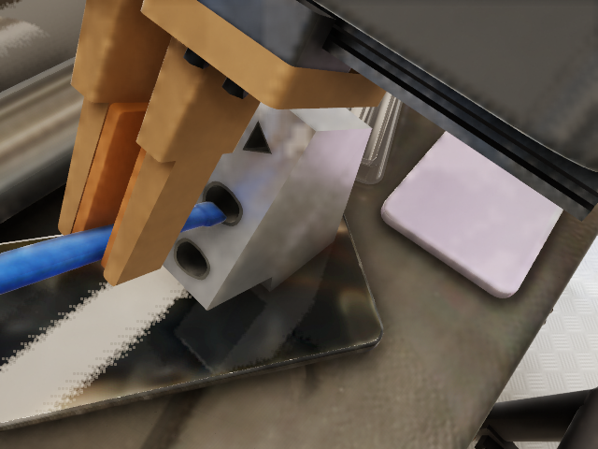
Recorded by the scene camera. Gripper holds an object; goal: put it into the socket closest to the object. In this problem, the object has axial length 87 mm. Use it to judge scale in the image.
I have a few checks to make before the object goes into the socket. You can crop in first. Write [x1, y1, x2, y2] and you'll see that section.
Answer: [180, 170, 280, 270]
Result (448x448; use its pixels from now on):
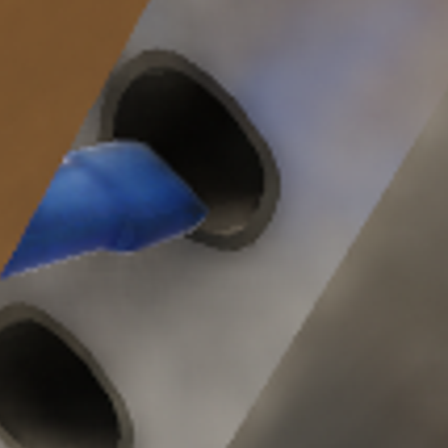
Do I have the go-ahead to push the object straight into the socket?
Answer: Yes. It's lined up and straight, so guide it straight in.
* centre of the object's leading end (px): [176, 179]
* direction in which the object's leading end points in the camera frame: [0.50, -0.21, 0.84]
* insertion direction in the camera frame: [0.48, -0.19, 0.85]
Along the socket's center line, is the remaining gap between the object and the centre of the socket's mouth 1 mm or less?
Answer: yes
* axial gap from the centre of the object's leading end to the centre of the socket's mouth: 0.4 mm
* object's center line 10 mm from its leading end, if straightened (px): [77, 205]
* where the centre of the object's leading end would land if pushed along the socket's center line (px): [180, 178]
